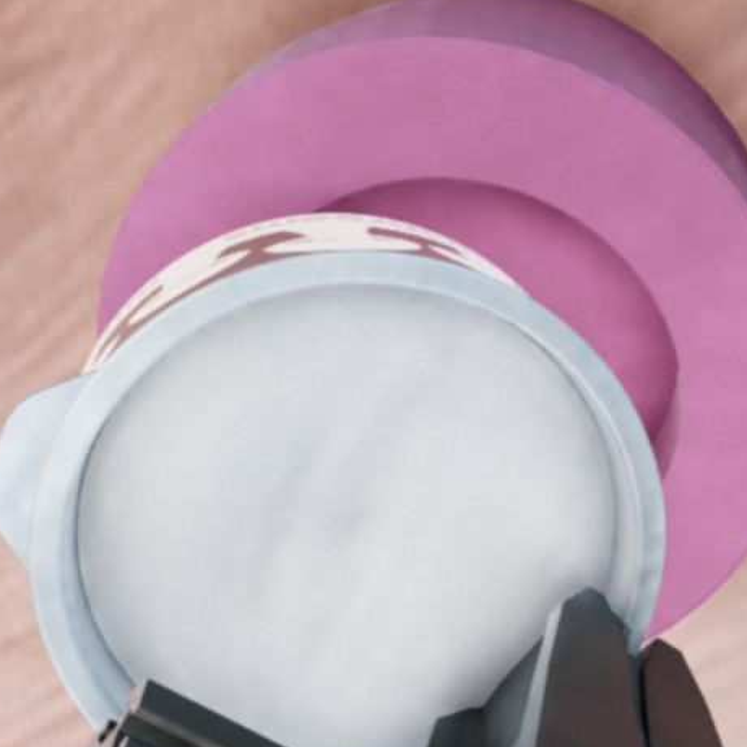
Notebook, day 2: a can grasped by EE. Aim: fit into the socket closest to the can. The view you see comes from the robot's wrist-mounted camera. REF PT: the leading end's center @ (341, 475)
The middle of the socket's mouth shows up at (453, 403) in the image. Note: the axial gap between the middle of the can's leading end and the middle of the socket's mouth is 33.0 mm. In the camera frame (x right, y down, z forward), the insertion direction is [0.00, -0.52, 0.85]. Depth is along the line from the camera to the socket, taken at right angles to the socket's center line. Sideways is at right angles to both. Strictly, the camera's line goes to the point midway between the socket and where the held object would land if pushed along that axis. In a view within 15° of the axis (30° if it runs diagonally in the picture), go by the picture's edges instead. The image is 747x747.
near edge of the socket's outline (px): (524, 192)
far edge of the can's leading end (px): (282, 705)
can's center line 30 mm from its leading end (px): (361, 557)
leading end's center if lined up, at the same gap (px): (424, 512)
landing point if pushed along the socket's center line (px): (382, 369)
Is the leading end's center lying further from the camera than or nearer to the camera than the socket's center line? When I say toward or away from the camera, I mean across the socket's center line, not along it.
nearer
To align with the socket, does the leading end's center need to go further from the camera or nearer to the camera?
further
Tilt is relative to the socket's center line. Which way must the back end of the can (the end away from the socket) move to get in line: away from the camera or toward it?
Away from the camera
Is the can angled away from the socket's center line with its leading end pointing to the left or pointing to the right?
left
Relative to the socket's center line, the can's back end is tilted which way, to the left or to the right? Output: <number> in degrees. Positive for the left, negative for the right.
-11
